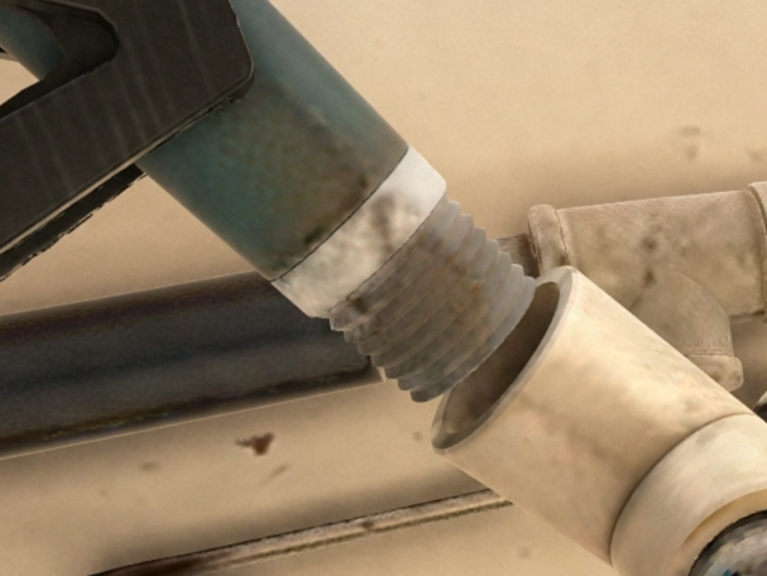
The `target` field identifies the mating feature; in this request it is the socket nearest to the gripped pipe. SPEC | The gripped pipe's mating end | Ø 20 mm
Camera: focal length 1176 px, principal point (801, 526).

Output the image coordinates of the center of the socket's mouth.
(500, 356)
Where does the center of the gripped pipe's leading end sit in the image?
(475, 340)
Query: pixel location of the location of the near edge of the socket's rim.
(520, 371)
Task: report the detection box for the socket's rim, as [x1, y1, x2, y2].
[444, 284, 557, 429]
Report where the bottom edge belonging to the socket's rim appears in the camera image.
(446, 428)
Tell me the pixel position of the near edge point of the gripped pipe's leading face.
(493, 353)
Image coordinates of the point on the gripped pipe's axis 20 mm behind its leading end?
(338, 211)
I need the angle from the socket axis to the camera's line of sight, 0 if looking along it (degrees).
75
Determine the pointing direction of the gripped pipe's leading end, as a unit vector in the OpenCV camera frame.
[0.60, 0.62, 0.51]
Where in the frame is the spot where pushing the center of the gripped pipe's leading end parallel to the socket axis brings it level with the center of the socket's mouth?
(498, 357)
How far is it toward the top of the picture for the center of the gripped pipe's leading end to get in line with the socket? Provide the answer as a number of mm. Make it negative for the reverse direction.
0.2
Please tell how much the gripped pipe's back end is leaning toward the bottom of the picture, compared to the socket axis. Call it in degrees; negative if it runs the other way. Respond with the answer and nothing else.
-8
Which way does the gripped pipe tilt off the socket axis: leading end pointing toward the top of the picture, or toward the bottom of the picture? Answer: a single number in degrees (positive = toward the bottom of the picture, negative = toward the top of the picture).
8
